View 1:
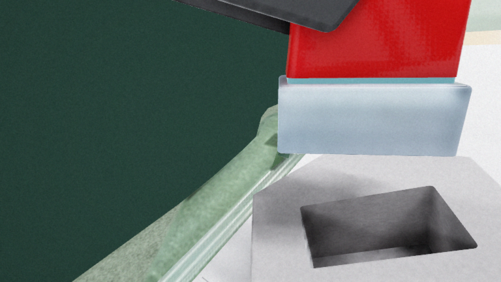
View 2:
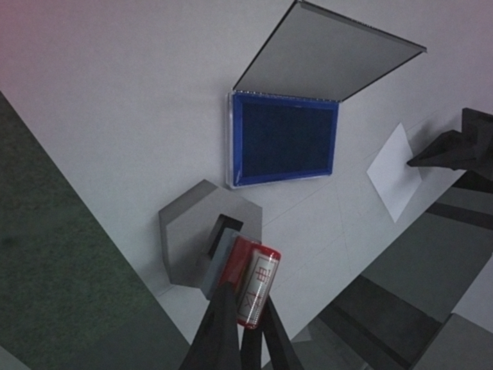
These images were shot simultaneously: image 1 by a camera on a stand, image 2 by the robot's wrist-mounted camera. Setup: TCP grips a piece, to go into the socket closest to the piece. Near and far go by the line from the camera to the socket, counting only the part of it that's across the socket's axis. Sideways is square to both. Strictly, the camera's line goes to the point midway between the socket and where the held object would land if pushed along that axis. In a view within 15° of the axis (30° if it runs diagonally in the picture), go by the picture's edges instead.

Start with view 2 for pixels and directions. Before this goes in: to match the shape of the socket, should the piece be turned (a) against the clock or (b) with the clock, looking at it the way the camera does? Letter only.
a
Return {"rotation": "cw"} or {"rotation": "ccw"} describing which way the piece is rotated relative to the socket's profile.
{"rotation": "cw"}
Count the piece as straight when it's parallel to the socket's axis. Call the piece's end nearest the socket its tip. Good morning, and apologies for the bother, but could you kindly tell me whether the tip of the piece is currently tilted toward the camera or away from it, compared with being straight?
Away
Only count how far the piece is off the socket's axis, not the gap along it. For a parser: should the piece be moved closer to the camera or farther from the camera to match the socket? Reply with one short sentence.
It should be moved farther from the camera.
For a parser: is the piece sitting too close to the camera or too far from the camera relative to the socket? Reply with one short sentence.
It is too close to the camera.
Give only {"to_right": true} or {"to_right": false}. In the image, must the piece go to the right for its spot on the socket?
{"to_right": true}
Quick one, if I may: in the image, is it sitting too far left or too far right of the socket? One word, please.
left
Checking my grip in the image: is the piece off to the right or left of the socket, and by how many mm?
Left, 5.6 mm
